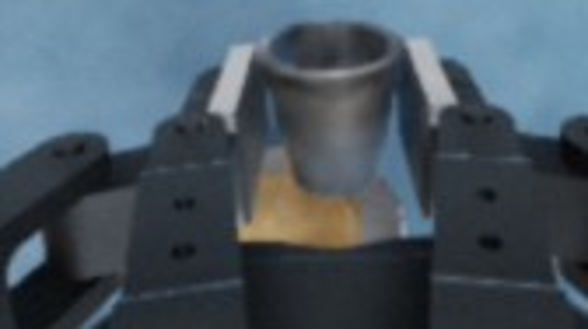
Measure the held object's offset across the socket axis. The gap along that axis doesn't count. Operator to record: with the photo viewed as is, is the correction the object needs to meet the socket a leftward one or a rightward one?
Leftward

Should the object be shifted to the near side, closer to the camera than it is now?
Yes

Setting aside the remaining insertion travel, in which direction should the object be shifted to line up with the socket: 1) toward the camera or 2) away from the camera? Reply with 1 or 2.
1

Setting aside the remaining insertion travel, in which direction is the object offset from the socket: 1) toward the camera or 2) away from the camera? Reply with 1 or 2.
2

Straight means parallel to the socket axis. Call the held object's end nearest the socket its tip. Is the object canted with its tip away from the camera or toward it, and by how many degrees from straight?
Tip toward the camera, 8°
